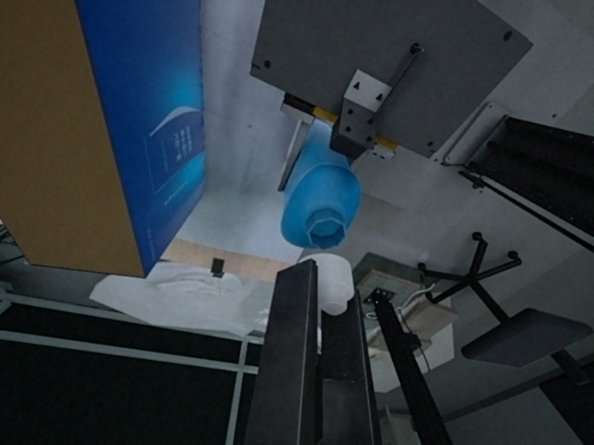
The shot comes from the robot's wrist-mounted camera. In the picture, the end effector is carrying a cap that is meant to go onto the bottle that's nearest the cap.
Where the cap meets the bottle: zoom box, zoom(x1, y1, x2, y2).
zoom(250, 170, 430, 350)
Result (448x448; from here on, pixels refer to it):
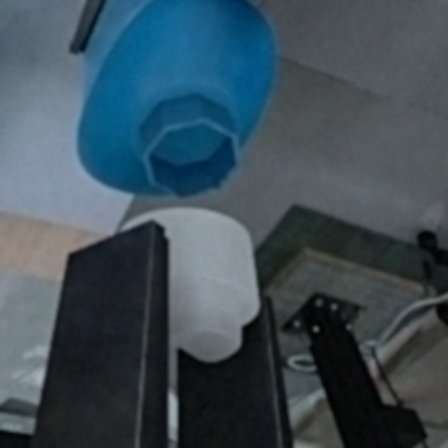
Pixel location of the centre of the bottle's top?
x=192, y=160
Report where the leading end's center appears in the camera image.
x=183, y=244
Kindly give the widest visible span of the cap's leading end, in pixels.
133 px
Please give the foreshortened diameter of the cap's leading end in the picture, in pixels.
66 px
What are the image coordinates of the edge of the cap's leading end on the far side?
x=192, y=274
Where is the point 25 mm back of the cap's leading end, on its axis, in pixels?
x=184, y=350
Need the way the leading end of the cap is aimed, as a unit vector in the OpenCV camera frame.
[0.07, -0.76, 0.65]
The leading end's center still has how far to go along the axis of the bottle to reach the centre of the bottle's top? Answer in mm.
20.9 mm
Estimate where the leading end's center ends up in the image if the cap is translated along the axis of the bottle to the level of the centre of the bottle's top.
x=173, y=186
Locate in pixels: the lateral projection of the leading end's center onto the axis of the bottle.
x=205, y=217
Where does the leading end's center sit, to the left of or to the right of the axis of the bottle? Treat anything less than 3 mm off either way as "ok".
left
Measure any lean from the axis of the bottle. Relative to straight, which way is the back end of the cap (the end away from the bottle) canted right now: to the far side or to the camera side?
Far side
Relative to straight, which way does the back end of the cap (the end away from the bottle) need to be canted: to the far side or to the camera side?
Camera side
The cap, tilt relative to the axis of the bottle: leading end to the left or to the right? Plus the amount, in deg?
right, 8.6°
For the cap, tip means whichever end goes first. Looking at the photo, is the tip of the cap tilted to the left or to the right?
To the right.
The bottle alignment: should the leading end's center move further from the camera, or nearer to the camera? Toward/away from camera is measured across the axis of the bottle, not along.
nearer
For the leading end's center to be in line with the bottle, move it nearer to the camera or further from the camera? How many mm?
nearer, 7.5 mm
